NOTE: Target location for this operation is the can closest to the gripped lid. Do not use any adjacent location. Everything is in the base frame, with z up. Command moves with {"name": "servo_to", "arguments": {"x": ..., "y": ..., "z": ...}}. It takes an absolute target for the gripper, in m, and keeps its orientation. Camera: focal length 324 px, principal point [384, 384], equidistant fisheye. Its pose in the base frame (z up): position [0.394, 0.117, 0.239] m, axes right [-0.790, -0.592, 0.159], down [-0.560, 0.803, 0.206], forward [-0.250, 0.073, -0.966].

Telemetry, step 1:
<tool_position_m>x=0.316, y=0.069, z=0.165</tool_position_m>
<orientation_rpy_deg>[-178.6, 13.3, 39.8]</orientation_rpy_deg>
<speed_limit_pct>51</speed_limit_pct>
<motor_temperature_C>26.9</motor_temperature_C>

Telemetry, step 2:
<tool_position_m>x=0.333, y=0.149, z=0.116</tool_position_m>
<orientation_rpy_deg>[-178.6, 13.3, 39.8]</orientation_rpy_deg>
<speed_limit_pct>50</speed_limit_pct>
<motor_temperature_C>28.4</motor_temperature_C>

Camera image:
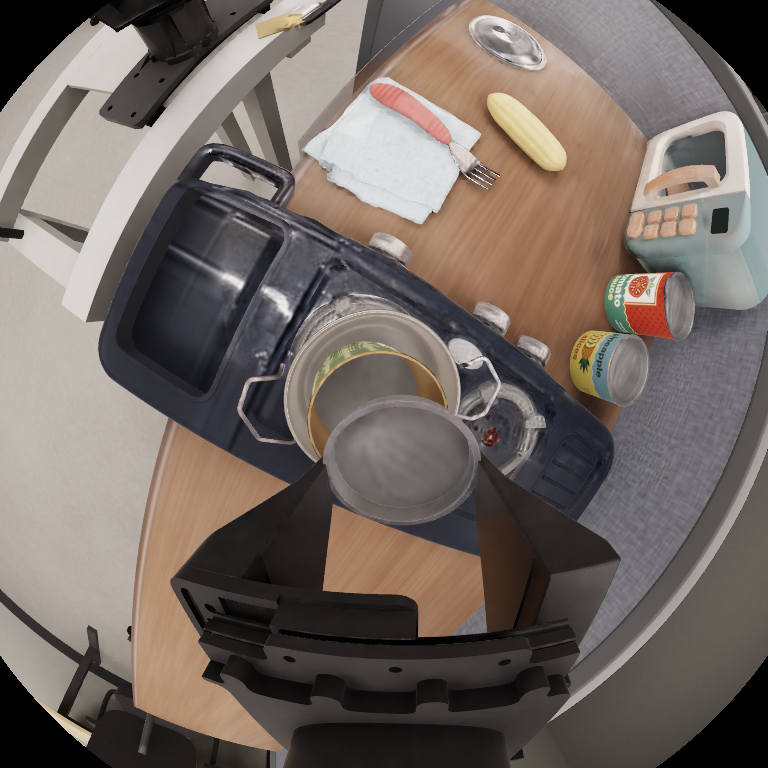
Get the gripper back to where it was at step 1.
{"name": "servo_to", "arguments": {"x": 0.316, "y": 0.069, "z": 0.165}}
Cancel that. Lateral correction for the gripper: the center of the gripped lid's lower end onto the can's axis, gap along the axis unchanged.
{"name": "servo_to", "arguments": {"x": 0.347, "y": 0.144, "z": 0.116}}
